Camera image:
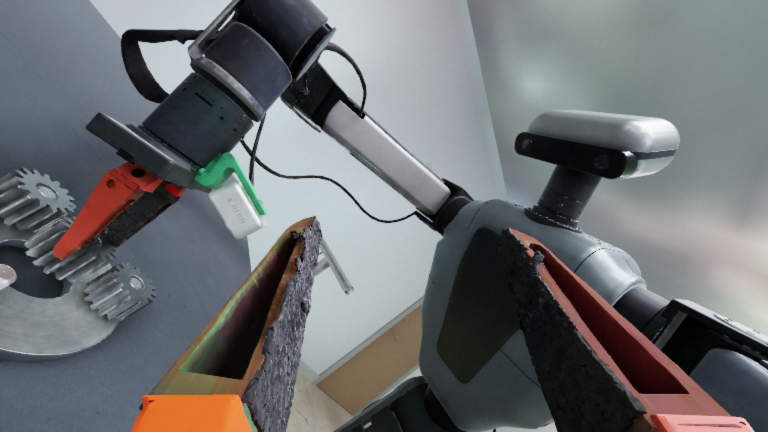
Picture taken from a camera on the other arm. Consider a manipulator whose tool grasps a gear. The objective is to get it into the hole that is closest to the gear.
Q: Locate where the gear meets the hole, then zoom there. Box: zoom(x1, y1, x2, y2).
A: zoom(0, 210, 130, 340)
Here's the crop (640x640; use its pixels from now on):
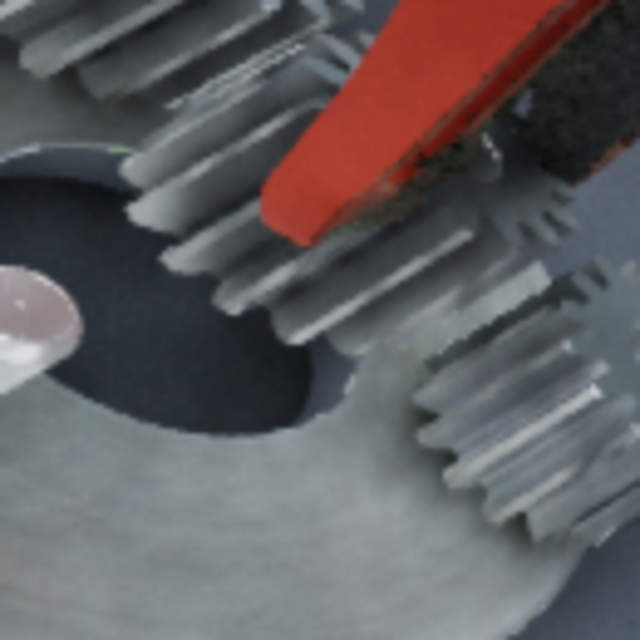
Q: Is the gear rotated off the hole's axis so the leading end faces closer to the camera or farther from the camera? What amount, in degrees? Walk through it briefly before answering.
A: If it were straight, the gear would be seen about 57° from end-on
It's seen about 62° from end-on
Its back end leans 62 - 57 = 5° farther from the camera, so its leading end points closer to the camera
Answer: closer, 5°
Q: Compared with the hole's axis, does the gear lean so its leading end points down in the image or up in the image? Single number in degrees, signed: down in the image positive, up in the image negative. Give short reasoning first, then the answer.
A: Leading end at (283, 244)
10 mm back along its center line: (351, 202)
If it were straight, that would be at (350, 205)
The difference has a component of 2.0 px up in the image
At about 7.67 px/mm, that's 2.0 / 7.67 = 0.3 mm
Its back end leans asin(0.3 / 10) = 2° that way, so its leading end points down in the image
Answer: 2
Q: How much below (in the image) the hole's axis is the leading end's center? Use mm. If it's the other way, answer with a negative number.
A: 2.1
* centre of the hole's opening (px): (176, 288)
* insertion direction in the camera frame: [-0.81, 0.55, -0.17]
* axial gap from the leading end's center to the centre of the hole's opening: 13.2 mm
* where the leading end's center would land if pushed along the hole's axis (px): (193, 296)
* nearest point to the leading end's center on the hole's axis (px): (267, 236)
